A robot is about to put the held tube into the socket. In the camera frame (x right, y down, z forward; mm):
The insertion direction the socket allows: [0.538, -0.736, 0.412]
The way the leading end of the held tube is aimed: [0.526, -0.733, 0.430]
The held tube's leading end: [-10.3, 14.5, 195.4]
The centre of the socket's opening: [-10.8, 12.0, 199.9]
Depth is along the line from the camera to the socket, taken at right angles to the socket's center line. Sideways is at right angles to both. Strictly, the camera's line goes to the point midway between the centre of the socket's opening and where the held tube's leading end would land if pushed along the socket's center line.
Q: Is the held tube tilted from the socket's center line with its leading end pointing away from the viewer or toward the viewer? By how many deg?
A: Away, 1 degree

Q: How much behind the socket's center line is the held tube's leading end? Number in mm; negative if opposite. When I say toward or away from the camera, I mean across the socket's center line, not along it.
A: -3.4

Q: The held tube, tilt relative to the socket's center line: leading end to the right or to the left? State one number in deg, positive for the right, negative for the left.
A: 0

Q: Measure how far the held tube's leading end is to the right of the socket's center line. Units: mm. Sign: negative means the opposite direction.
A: 1.9
